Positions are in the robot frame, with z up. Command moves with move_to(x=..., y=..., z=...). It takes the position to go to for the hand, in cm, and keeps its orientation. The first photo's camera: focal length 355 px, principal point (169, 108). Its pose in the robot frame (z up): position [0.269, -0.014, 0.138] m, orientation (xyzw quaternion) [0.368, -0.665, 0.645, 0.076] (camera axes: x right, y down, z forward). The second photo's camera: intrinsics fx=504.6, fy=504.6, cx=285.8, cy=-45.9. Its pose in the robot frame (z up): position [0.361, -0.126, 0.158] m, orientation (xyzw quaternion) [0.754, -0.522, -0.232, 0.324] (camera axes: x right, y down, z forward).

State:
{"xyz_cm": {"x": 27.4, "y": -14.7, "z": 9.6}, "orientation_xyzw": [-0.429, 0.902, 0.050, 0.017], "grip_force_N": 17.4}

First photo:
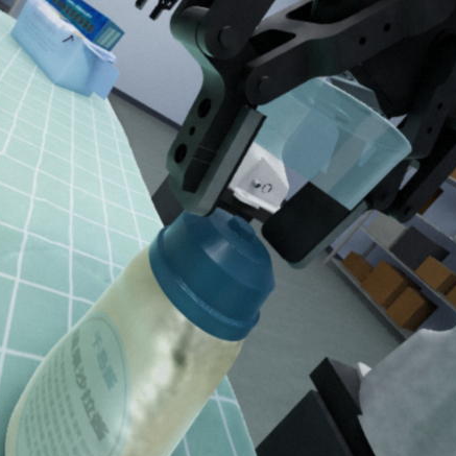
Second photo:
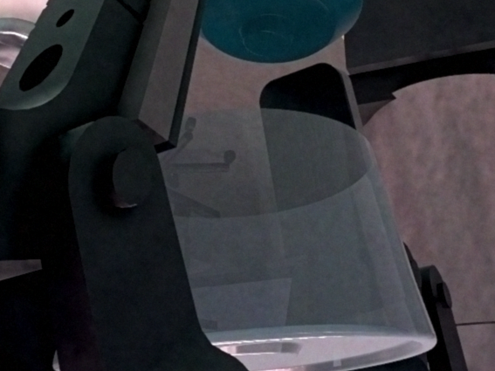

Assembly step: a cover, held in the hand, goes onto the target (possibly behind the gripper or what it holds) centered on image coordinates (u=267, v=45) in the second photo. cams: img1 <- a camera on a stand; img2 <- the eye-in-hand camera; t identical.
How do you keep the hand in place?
move_to(x=27.4, y=-14.7, z=9.6)
